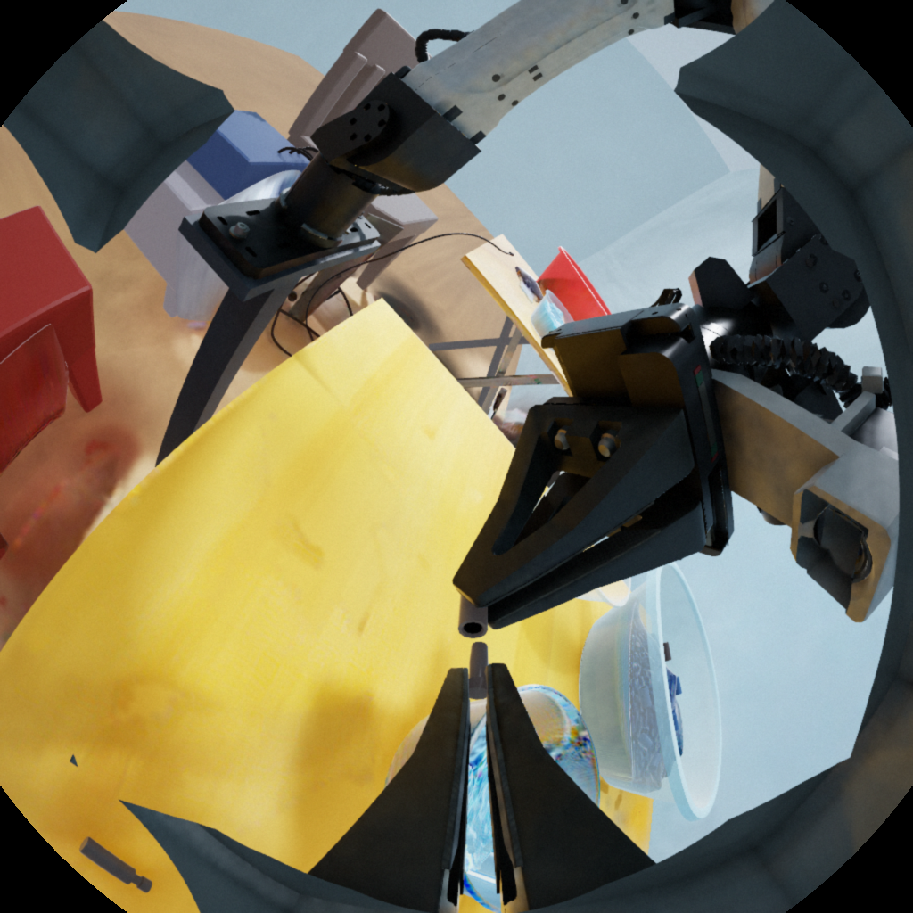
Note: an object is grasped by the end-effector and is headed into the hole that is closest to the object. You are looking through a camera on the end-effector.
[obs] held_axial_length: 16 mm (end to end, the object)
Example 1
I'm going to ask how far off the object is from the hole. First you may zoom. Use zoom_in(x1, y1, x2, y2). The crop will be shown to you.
zoom_in(420, 620, 520, 720)
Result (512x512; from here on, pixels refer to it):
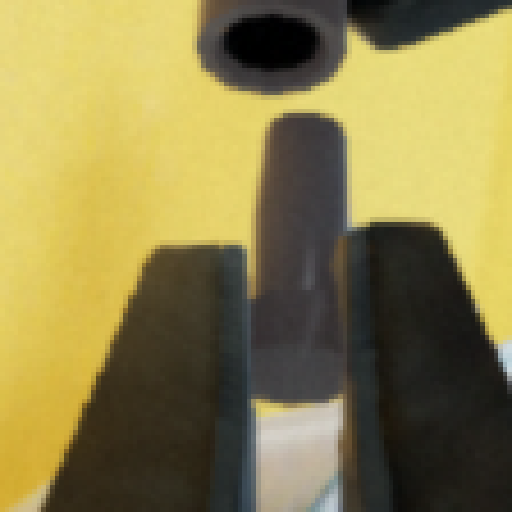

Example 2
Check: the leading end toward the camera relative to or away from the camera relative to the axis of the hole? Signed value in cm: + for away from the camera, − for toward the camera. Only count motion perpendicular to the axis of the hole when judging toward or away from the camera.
0.21

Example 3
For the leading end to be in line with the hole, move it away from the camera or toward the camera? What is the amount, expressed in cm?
Toward, 0.21 cm
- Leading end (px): (305, 135)
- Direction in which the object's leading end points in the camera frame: [0.07, -0.42, 0.90]
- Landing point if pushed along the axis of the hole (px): (308, 74)

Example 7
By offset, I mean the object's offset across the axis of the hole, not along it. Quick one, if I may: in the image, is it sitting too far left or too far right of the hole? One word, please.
right
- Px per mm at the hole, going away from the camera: 11.1

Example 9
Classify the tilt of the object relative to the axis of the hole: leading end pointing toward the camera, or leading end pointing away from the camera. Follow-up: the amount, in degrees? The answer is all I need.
Toward, 1°
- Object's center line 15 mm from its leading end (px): (295, 360)
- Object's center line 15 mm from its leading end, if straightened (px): (293, 358)
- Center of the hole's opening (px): (271, 49)
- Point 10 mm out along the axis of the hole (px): (262, 188)
